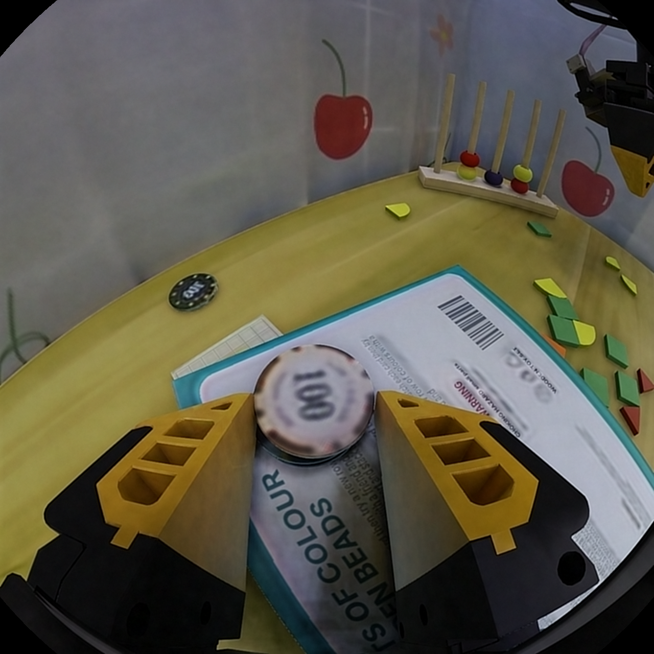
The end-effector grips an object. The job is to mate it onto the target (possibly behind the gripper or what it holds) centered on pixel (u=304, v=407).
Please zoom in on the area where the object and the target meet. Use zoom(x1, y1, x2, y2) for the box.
zoom(200, 300, 410, 510)
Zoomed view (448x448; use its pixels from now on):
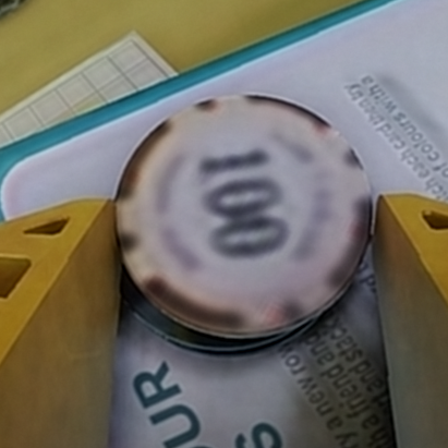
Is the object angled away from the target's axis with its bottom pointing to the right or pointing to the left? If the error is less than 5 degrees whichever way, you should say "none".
none
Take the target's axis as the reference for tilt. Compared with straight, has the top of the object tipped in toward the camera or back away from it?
It has tipped 7 degrees in toward the camera.
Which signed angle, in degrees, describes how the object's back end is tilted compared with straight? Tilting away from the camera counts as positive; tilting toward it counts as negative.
-7°
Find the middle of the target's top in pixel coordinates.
(223, 228)
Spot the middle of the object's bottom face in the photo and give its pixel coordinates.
(243, 213)
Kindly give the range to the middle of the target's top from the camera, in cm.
10.3 cm
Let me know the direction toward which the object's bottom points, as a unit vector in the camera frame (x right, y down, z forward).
[0.01, 0.56, 0.83]
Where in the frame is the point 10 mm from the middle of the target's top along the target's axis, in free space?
(218, 200)
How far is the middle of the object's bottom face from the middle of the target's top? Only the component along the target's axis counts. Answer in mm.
5.0 mm
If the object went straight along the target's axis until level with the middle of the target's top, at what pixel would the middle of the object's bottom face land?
(244, 226)
